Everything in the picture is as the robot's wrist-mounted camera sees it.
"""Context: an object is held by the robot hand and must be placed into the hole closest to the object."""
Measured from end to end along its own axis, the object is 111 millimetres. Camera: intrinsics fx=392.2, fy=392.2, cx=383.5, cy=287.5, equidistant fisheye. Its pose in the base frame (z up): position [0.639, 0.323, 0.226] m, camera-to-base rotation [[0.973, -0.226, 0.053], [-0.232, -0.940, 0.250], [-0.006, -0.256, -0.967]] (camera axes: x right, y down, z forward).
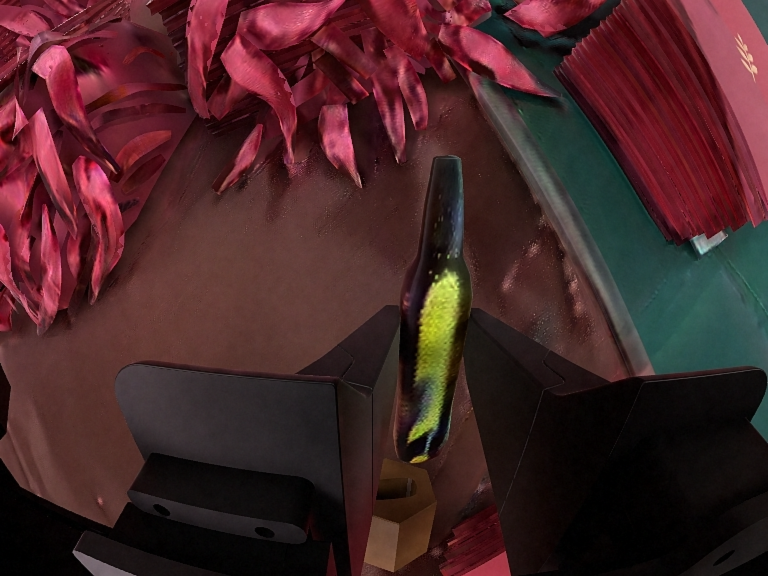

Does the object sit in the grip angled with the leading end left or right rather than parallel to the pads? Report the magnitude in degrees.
0°

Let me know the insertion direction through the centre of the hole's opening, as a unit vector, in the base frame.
[-0.24, -0.80, -0.54]

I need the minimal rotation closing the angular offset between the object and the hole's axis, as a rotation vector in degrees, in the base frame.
[-14, 5, -1]

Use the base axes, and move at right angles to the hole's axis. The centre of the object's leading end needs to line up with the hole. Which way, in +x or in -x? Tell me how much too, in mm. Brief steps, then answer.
Move right ≈ -8.9 mm, along [0.94, -0.32, 0.07]
Move away from the camera ≈ -2.4 mm, along [0.23, 0.50, -0.84]
x: -8.9 × 0.94 + -2.4 × 0.23 = -8.9 mm
Answer: 8.9 mm -x

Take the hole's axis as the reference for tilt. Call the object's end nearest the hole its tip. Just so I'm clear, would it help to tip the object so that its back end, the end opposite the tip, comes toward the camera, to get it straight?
No

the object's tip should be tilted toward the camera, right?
yes

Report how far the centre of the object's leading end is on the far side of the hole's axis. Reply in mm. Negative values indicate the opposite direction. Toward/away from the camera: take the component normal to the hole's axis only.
2.4

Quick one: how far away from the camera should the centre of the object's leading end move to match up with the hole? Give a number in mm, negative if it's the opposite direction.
-2.4
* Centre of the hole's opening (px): (391, 488)
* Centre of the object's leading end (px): (417, 458)
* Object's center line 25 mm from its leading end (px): (423, 418)
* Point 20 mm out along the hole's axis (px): (394, 453)
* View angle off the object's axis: 33°
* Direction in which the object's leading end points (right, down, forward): [-0.01, 0.84, 0.54]
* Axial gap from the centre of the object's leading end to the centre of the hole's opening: 16.4 mm
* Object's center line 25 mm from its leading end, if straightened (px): (423, 406)
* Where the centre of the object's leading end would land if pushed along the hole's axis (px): (414, 486)
